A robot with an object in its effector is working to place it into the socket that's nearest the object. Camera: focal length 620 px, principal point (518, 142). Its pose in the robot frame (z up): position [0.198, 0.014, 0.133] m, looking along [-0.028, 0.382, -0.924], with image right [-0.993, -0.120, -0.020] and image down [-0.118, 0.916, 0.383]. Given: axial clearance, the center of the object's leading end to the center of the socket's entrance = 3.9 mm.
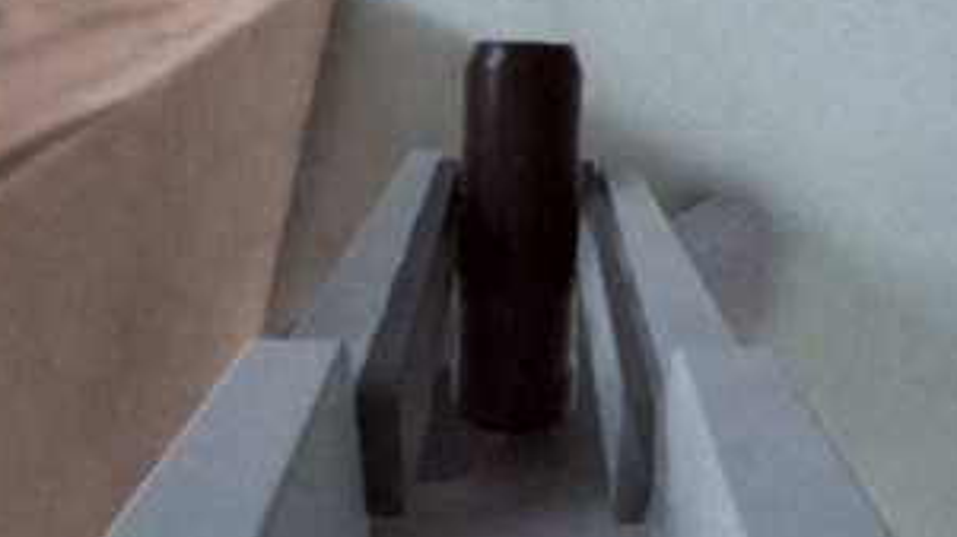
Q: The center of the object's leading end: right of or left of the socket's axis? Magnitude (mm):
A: Right, 10 mm
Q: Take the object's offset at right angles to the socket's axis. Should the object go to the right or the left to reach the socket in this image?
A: The left
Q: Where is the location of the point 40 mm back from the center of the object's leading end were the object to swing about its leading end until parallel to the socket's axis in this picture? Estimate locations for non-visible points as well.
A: (515, 115)
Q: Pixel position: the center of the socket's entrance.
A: (438, 418)
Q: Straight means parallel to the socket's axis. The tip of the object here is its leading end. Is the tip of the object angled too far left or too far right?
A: Too far left
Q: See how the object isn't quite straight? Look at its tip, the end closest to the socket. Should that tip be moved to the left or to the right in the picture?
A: Right
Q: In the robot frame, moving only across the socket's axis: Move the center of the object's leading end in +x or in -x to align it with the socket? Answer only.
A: +x
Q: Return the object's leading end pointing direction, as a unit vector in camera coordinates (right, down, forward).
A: [-0.03, 0.98, 0.18]
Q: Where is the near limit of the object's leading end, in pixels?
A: (519, 435)
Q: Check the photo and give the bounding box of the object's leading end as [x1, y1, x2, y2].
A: [452, 363, 575, 434]
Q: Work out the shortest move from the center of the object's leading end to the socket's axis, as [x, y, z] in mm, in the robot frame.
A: [10.1, 1.2, 0.4]
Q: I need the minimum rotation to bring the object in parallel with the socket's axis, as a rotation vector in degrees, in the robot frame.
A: [-12, -1, 1]
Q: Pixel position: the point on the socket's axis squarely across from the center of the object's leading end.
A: (437, 396)
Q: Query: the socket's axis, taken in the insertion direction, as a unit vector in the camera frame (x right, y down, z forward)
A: [-0.01, 0.92, 0.38]
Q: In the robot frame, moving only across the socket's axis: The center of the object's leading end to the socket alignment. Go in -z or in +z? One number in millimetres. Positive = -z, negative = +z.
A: 0
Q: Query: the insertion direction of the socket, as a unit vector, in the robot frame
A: [-0.11, 0.99, 0.00]
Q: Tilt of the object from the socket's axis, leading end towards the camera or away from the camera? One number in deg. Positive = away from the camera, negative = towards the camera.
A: -12
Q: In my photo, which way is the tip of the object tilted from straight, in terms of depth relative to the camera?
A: Toward the camera
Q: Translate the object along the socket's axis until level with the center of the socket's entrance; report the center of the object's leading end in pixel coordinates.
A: (513, 417)
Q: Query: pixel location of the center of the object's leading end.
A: (513, 395)
